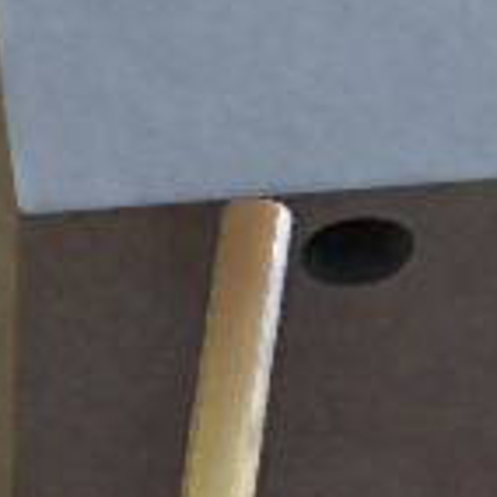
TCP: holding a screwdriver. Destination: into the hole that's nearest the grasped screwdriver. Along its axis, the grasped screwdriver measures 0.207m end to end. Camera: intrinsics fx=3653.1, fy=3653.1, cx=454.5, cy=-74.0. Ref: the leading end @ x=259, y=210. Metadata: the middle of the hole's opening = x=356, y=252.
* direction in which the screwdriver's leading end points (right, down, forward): [0.15, -0.84, 0.52]
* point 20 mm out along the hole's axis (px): x=408, y=491
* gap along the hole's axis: 3 mm
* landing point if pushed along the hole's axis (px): x=252, y=174

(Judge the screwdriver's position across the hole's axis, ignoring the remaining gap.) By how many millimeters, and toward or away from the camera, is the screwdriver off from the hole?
10 mm toward the camera.

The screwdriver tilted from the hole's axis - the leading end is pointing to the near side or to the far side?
near side

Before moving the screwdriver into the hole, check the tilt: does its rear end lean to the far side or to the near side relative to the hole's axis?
far side

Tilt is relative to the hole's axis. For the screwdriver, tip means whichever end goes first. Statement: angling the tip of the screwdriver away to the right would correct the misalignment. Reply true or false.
false

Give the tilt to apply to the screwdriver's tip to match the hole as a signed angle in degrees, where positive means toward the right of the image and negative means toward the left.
-20.2°

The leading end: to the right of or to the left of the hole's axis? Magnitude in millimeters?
6 mm left

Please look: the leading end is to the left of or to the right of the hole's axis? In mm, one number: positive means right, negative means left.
-6
